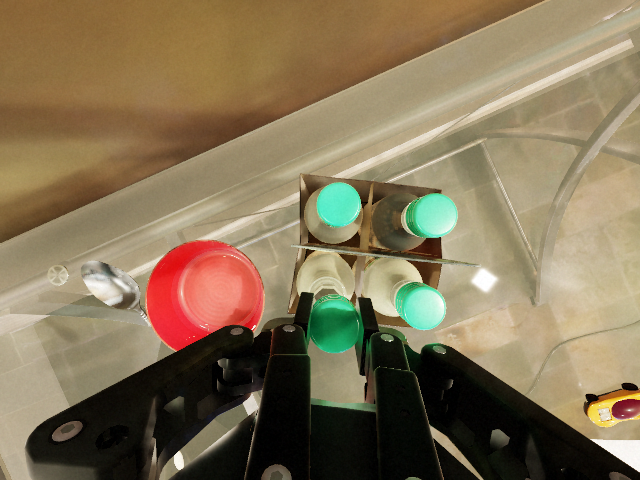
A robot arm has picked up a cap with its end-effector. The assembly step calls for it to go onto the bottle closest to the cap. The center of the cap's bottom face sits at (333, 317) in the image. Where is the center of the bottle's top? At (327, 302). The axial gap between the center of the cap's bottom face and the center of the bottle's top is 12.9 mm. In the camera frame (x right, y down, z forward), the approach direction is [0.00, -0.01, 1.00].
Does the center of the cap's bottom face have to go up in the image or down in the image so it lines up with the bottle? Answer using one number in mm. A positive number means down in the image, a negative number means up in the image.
-5
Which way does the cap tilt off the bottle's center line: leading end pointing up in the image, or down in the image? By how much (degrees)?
Down, 2°
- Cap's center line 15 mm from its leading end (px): (334, 325)
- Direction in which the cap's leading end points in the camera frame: [0.01, 0.02, 1.00]
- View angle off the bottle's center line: 13°
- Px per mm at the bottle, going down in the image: 1.7
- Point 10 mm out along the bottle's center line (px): (328, 306)
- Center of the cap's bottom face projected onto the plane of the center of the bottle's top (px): (332, 311)
